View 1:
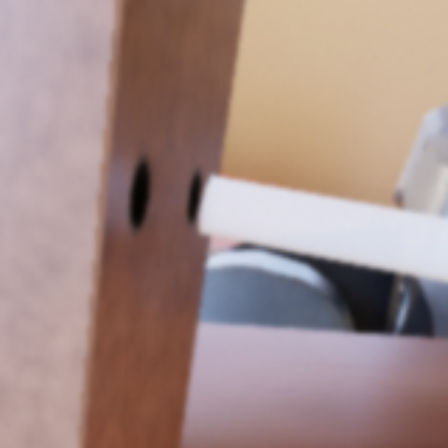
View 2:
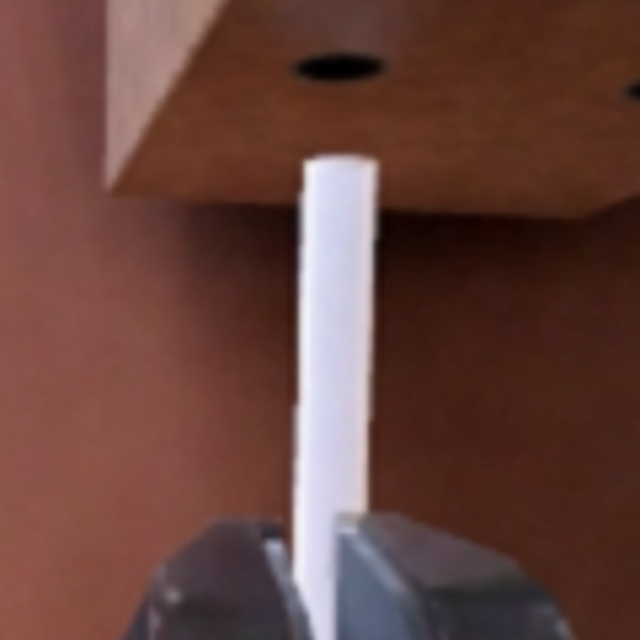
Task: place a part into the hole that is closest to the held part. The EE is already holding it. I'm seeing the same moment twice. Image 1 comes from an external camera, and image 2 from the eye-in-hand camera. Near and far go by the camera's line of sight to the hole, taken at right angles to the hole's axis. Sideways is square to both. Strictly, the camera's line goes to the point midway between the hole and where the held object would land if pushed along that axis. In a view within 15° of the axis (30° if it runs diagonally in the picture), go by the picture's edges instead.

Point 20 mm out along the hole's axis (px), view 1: [344, 218]
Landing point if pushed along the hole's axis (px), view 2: [342, 69]
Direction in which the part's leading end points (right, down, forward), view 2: [0.01, -1.00, -0.09]
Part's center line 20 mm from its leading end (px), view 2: [333, 438]
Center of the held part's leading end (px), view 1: [206, 204]
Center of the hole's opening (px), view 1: [140, 195]
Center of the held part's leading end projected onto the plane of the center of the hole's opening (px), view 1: [140, 197]
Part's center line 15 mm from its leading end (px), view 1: [360, 233]
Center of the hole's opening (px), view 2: [339, 68]
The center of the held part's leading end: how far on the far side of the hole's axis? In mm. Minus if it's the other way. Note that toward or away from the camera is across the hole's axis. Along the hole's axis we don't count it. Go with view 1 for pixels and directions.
0
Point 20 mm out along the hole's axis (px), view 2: [334, 345]
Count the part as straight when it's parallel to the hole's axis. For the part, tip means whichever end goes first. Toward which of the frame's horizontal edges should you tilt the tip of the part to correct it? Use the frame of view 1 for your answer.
Toward the bottom edge
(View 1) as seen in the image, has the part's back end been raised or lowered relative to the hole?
it's been lowered.
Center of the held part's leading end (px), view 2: [340, 163]
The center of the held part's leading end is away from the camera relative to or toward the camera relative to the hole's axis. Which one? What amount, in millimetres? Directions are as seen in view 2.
0 mm
